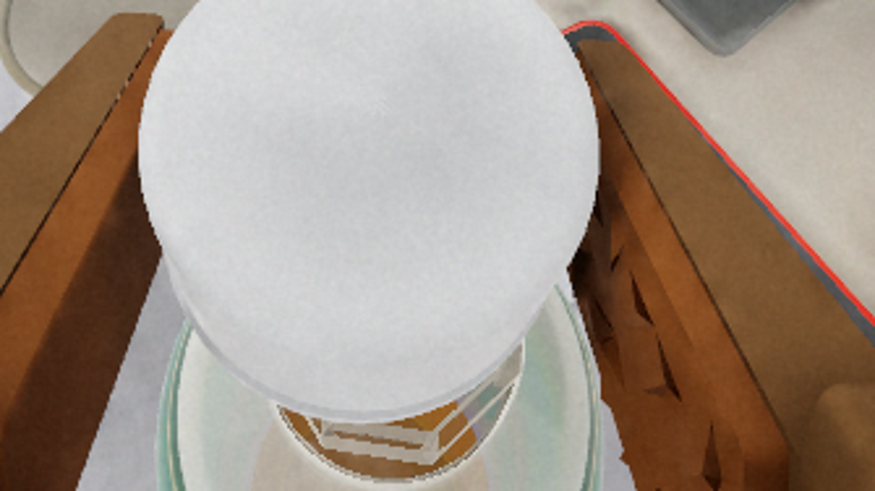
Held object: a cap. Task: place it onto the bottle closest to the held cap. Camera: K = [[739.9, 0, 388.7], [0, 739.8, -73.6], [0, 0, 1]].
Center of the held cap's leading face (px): (363, 195)
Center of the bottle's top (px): (395, 292)
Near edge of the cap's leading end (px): (343, 424)
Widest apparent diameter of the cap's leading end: 393 px
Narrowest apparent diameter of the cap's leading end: 387 px
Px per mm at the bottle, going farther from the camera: 11.5
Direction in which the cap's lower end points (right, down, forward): [-0.07, 0.65, 0.75]
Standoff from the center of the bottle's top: 16 mm
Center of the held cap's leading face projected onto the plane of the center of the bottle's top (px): (362, 263)
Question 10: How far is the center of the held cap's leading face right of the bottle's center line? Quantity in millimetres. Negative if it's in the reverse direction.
-3
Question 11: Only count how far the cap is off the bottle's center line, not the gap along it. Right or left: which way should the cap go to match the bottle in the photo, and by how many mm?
Right, 3 mm
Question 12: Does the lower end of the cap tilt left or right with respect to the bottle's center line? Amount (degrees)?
2° left
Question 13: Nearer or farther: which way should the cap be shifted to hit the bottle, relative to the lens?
Nearer
